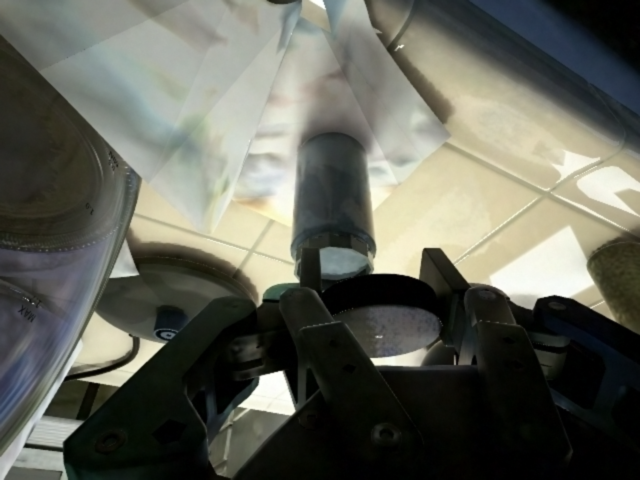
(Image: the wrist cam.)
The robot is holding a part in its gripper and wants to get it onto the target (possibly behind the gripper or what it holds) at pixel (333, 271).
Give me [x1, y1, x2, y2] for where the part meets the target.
[210, 50, 530, 370]
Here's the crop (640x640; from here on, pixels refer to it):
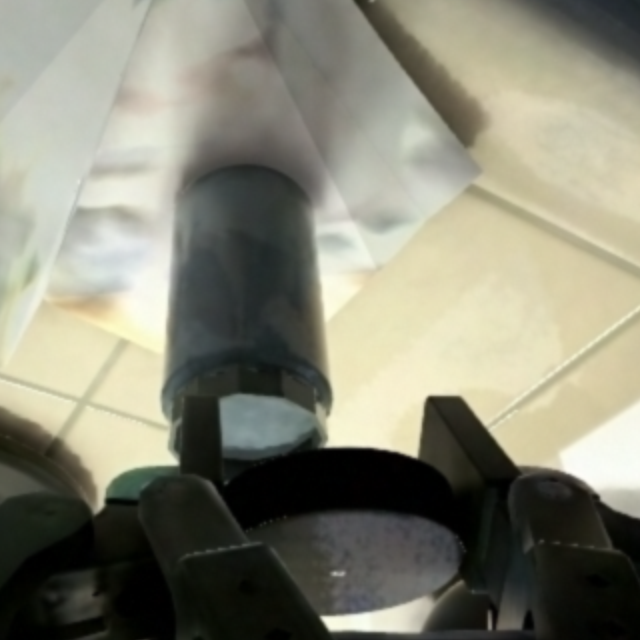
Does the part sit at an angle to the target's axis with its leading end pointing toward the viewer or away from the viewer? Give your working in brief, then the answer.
If it were straight, the part would be seen about 60° from end-on
It's seen about 62° from end-on
Its tail end leans 62 - 60 = 2° away from the viewer, so its leading end points toward the viewer
Answer: Toward
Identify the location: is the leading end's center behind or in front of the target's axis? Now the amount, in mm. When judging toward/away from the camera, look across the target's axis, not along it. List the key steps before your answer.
Leading end at (331, 509), target at (247, 443)
Gap along the axis ≈ 35.0 mm
Pushed straight on, it lands at (318, 365)
Its miss has a component of 74.0 px toward the viewer
Scale that way ≈ 2.71 px/mm
Offset = 74.0 / 2.71 = 27.3 mm
Answer: In front, 27.3 mm
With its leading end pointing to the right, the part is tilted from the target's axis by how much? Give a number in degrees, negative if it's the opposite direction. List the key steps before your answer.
Leading end at (331, 509)
10 mm back along its center line: (336, 559)
If it were straight, that would be at (335, 558)
The difference has a component of 0.9 px to the right
At about 5.67 px/mm, that's 0.9 / 5.67 = 0.2 mm
Its tail end leans asin(0.2 / 10) = 1° that way, so its leading end points to the left
Answer: -1
